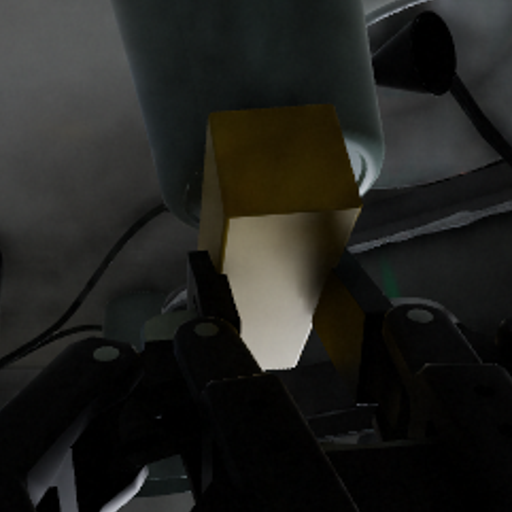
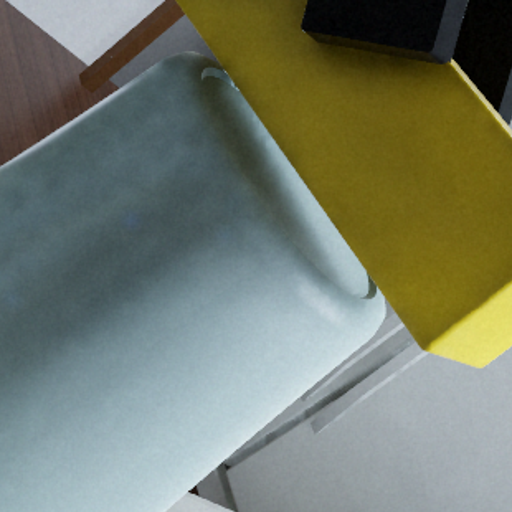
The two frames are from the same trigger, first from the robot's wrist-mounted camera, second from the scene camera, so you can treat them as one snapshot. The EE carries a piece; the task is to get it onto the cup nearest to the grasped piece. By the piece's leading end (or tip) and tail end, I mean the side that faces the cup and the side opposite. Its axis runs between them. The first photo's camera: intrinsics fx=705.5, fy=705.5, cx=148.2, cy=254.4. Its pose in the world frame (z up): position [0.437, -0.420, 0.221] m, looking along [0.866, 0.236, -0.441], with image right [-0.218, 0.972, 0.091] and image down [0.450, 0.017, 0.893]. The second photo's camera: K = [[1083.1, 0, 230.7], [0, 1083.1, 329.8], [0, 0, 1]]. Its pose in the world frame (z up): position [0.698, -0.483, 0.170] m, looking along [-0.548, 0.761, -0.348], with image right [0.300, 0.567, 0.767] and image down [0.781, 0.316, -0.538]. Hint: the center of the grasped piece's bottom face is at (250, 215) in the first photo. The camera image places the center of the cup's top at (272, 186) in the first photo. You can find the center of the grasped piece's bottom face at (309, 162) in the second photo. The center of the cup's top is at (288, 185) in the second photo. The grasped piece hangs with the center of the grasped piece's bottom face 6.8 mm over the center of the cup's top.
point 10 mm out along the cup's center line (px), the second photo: (335, 150)
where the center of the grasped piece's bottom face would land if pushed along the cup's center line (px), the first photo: (246, 193)
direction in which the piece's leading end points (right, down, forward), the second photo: [-0.72, 0.61, 0.32]
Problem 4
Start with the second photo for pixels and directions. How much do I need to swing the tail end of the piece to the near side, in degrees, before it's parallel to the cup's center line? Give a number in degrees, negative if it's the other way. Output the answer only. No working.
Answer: 2
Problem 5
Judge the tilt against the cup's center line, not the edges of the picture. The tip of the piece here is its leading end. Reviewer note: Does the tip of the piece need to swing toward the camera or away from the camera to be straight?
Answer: The tip needs to swing 2° away from the camera.
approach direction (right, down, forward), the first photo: [-0.09, -0.89, 0.44]
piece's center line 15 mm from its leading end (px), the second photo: (381, 99)
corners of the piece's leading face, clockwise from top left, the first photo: (207, 110), (334, 100), (279, 287), (193, 294)
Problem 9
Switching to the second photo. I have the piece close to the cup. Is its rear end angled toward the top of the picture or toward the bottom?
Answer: Top
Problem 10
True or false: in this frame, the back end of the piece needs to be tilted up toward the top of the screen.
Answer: False
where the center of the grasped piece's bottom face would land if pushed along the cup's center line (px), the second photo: (276, 187)
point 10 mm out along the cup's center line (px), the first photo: (279, 220)
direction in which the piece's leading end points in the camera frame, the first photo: [-0.08, -0.85, 0.52]
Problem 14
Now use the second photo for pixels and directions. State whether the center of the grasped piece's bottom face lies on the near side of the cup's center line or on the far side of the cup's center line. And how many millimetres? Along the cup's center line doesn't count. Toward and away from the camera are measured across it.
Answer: 7 mm to the near side
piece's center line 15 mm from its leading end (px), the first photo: (260, 265)
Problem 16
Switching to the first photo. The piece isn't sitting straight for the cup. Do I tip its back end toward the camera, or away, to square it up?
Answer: Away
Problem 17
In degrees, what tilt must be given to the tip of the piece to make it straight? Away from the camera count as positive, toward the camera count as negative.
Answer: -5°
